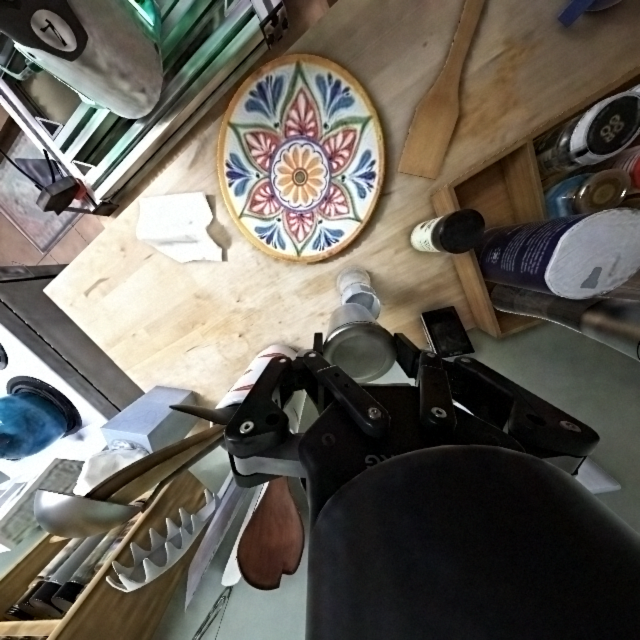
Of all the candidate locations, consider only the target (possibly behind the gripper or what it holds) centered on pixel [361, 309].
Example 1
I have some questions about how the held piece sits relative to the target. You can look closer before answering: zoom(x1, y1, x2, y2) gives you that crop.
zoom(300, 270, 400, 370)
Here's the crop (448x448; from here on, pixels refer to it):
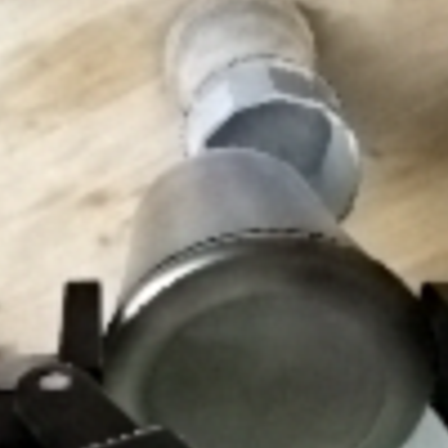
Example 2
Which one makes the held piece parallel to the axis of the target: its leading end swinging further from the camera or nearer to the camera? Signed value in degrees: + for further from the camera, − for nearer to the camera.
9
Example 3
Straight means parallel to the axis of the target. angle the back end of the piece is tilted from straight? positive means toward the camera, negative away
-9°
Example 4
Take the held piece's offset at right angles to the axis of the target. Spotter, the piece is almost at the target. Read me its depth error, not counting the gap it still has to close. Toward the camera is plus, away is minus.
-10.4 mm
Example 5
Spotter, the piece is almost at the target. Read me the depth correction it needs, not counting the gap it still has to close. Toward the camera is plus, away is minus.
+10.4 mm
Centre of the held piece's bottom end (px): (224, 233)
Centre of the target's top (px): (276, 176)
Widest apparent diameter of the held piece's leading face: 191 px
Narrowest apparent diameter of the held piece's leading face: 163 px
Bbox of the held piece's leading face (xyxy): [130, 146, 319, 311]
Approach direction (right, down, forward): [0.11, -0.35, 0.93]
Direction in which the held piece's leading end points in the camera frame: [0.02, -0.48, 0.88]
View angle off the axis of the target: 18 deg
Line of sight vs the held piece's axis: 30 deg
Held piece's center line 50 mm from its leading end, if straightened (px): (235, 324)
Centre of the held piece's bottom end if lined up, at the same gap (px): (278, 182)
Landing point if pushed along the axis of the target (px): (223, 227)
